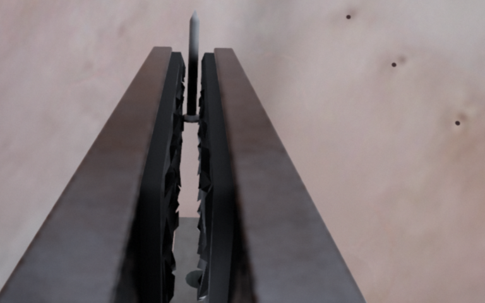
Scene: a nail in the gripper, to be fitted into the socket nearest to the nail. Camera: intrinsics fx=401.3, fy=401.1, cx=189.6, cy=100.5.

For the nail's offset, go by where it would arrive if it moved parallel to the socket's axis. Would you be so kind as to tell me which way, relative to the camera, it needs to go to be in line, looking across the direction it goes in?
Away from the camera
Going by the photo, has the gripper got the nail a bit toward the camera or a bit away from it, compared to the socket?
A bit toward the camera, 1.5 mm.
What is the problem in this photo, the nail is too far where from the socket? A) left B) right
A
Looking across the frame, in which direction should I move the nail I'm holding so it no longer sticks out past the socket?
To the right.
